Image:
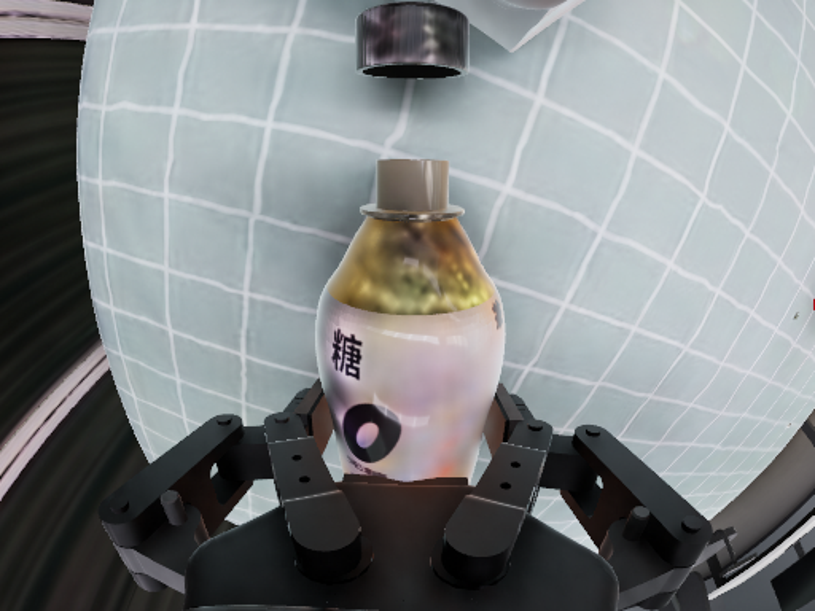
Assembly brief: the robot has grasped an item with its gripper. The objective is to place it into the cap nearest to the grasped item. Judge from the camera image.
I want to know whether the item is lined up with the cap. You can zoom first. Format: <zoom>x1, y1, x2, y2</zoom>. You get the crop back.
<zoom>220, 0, 620, 400</zoom>
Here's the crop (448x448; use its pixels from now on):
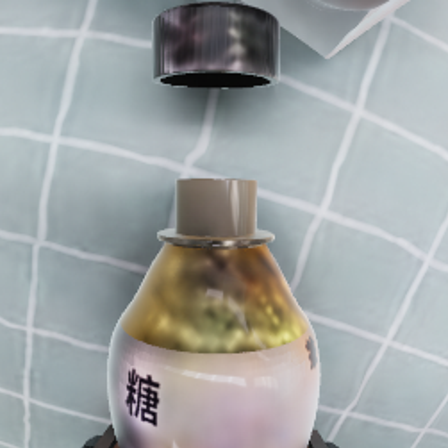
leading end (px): [216, 178]
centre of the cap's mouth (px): [215, 80]
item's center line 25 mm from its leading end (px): [215, 268]
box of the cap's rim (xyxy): [160, 71, 270, 87]
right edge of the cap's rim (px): [271, 82]
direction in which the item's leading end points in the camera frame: [0.00, -0.92, -0.39]
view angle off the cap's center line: 81.5°
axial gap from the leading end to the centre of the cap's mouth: 26.6 mm
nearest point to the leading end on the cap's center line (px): [214, 180]
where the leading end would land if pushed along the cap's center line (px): [216, 82]
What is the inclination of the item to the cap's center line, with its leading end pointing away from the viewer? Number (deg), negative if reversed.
6.1
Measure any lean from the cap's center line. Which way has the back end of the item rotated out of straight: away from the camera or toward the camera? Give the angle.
Toward the camera, 6.1°
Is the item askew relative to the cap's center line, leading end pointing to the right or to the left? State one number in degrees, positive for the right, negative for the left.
0.0
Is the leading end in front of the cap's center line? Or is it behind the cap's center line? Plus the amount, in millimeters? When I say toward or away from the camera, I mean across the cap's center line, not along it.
Hard to tell from this view: somewhere between 8.0 mm in front and 6.0 mm behind. I'd look again from closer, or from another side.
